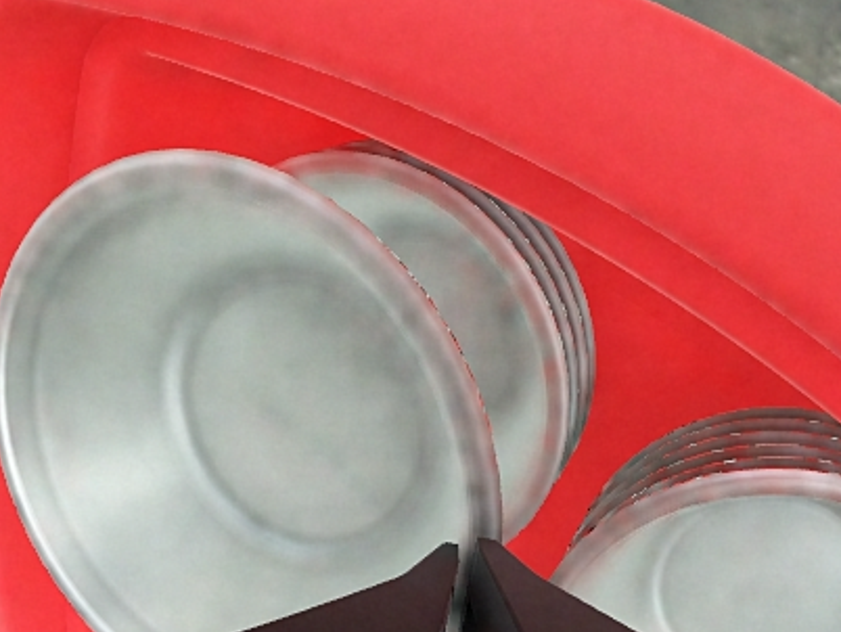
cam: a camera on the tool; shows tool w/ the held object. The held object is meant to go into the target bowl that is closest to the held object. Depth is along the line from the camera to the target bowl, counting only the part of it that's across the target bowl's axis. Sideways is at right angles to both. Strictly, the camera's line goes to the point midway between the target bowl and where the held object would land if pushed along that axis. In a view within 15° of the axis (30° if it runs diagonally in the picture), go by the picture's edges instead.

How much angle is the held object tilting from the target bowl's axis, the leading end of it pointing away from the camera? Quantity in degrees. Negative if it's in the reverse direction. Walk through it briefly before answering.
Leading end at [296, 415]
50 mm back along its center line: [189, 479]
If it were straight, that would be at [172, 493]
The difference has a component of 18.6 px toward the camera
At about 2.25 px/mm, that's 18.6 / 2.25 = 8.3 mm
Its tail end leans asin(8.3 / 50) = 10° that way, so its leading end points away from the camera
Answer: 10
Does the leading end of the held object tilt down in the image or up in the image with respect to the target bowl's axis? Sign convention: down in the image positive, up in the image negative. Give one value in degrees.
1
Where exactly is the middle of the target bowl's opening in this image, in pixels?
[345, 384]
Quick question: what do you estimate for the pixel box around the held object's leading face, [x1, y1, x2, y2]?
[181, 265, 439, 548]
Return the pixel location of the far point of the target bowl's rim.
[234, 453]
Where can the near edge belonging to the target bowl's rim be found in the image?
[511, 282]
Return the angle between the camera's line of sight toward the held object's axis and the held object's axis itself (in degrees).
36 degrees
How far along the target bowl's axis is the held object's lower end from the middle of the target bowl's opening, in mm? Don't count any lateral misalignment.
27.6 mm
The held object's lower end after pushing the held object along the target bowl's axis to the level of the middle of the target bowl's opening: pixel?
[347, 383]
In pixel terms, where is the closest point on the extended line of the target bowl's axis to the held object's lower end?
[293, 415]
